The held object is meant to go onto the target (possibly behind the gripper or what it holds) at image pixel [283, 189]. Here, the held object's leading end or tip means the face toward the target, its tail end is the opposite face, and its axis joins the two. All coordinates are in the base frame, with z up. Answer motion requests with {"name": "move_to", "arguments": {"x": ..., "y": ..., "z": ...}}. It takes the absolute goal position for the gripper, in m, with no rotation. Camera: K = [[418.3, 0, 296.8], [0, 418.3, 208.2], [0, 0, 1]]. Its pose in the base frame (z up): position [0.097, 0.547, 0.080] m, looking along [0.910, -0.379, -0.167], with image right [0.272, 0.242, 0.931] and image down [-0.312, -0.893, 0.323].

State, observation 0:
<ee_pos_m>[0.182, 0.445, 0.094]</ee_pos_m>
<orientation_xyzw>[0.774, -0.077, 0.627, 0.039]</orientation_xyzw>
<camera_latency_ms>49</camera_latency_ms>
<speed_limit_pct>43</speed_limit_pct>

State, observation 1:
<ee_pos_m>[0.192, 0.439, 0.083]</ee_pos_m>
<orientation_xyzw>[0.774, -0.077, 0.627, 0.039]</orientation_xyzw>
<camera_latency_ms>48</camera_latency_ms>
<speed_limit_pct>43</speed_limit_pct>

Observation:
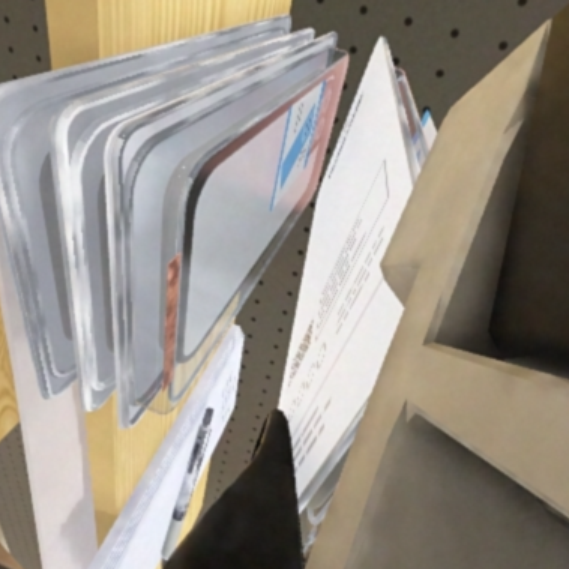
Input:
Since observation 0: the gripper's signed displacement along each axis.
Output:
[0.010, -0.006, -0.011]
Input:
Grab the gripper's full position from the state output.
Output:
[0.192, 0.439, 0.083]
